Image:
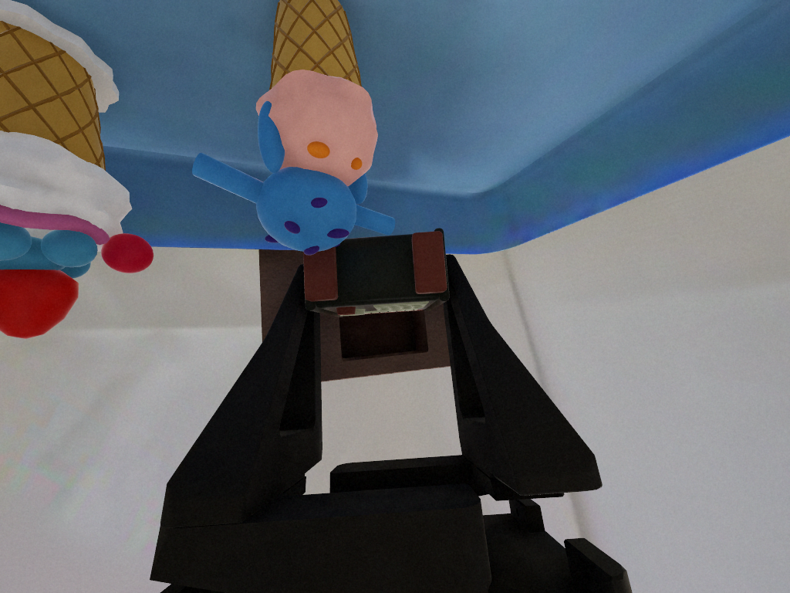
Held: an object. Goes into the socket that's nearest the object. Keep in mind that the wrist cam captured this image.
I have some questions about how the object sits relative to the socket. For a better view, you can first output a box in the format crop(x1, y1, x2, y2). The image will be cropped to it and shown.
crop(300, 200, 530, 430)
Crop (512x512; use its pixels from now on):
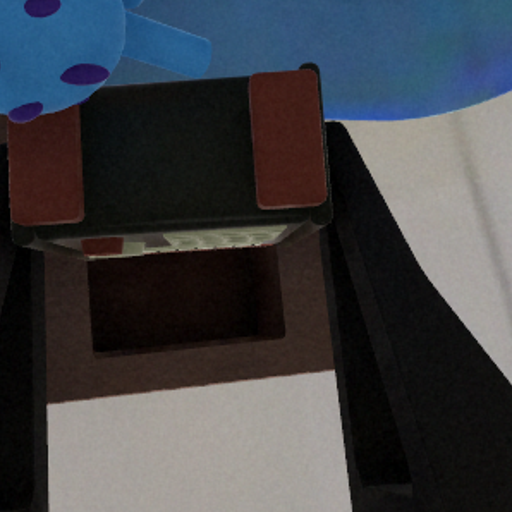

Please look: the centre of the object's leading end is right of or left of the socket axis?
Left

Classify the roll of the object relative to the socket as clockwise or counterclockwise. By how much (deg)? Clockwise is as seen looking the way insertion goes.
1° clockwise

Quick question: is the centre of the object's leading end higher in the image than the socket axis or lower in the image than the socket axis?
Higher

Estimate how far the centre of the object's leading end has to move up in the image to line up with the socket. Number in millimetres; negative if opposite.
-21.5

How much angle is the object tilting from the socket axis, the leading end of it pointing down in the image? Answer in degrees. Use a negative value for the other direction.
-2

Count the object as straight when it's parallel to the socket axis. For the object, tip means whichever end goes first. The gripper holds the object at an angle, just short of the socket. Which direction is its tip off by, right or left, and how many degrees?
Right, 11 degrees

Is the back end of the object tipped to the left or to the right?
left
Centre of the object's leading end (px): (185, 201)
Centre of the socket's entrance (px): (187, 294)
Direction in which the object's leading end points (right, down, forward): [0.01, 0.11, 0.99]
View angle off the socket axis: 8°

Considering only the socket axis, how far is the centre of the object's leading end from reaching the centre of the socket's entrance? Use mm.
Hard to tell when looking along the axis: roughly 12 to 31 mm. A side view would settle it.
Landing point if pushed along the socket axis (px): (174, 214)
